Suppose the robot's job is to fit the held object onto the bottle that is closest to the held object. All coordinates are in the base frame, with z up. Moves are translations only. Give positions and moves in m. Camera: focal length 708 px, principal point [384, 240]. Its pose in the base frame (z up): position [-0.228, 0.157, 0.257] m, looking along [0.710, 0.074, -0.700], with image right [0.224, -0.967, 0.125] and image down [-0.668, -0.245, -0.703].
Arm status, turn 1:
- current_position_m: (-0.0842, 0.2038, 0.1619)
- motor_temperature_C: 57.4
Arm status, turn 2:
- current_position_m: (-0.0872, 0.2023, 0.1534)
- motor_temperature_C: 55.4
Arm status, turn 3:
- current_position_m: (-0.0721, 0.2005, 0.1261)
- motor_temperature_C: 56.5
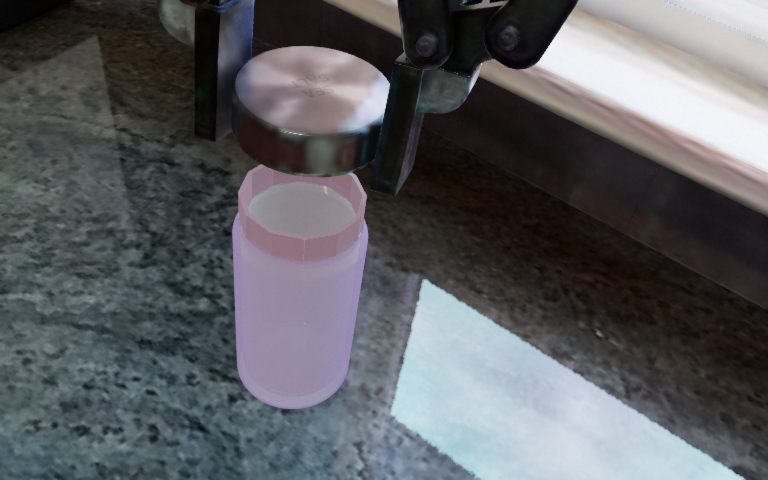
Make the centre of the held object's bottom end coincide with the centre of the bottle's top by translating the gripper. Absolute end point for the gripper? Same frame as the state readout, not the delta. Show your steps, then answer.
Now at (-0.0721, 0.2005, 0.1261)
Move by (-0.0046, -0.0001, -0.0214)
x: -0.0721 - 0.0046 = -0.0767
y: 0.2005 - 0.0001 = 0.2004
z: 0.1261 - 0.0214 = 0.1047
Answer: (-0.0767, 0.2004, 0.1047)
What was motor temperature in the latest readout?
56.5 C
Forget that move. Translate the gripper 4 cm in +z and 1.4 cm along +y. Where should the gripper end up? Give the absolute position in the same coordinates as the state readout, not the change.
(-0.0721, 0.2145, 0.1661)
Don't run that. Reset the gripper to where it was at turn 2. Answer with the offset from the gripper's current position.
(-0.0151, 0.0018, 0.0273)
